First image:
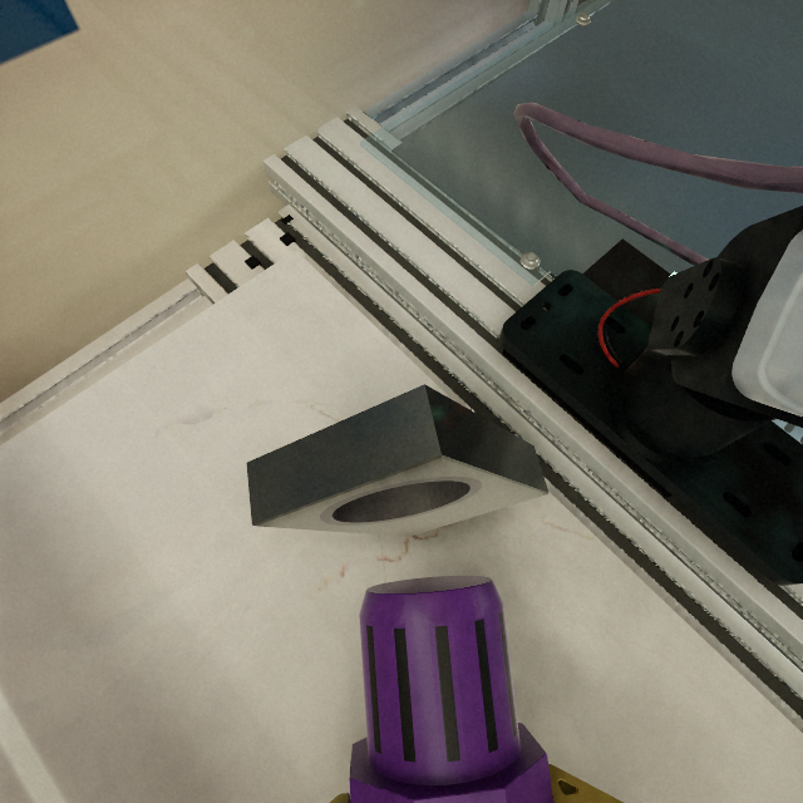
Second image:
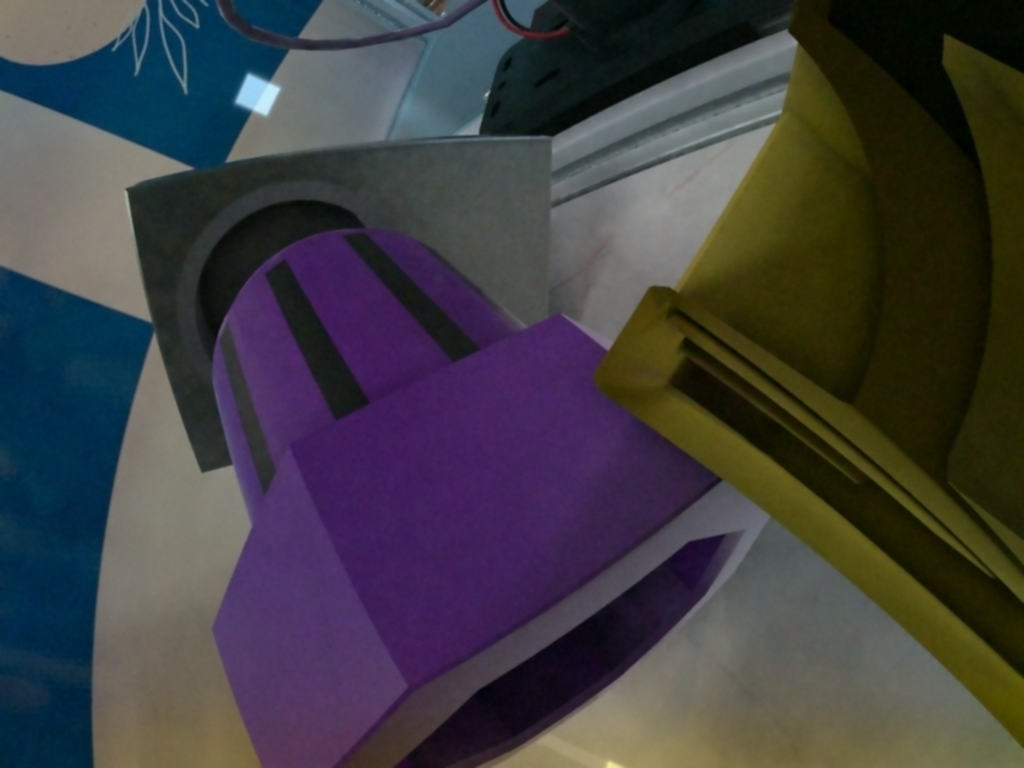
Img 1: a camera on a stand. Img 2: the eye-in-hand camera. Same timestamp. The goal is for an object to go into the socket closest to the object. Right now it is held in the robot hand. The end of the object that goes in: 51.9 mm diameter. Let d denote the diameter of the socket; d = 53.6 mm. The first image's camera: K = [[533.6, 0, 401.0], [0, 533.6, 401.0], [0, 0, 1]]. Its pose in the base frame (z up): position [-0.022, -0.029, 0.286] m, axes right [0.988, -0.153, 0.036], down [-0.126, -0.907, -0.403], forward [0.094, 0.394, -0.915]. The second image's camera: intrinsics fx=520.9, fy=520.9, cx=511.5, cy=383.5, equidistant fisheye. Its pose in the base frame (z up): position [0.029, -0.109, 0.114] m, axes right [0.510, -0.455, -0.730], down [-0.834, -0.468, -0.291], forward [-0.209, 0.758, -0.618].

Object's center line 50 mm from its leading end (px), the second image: (460, 527)
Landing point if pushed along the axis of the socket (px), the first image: (411, 503)
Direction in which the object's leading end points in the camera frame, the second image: [-0.55, -0.56, 0.61]

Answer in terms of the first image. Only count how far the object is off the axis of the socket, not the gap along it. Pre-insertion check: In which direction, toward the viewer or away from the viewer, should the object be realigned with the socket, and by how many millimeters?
Toward the viewer, 2.6 mm

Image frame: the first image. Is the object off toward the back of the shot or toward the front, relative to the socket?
Toward the back

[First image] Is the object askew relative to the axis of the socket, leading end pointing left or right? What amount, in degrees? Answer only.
Right, 6.8°
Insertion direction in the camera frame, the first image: [-0.20, -0.90, 0.39]
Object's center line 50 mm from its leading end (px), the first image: (442, 735)
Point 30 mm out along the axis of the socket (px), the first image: (418, 584)
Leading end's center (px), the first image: (428, 583)
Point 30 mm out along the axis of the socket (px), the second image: (318, 352)
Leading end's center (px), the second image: (336, 339)
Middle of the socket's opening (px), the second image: (300, 307)

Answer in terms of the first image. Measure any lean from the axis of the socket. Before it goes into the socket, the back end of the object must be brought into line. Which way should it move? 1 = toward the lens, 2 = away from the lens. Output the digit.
1

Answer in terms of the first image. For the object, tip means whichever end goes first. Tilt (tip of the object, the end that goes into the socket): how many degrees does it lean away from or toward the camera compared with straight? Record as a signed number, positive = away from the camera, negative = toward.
-10.4°
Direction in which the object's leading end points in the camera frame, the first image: [-0.09, -0.97, 0.22]
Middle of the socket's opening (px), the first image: (402, 503)
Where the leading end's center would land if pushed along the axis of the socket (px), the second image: (314, 296)
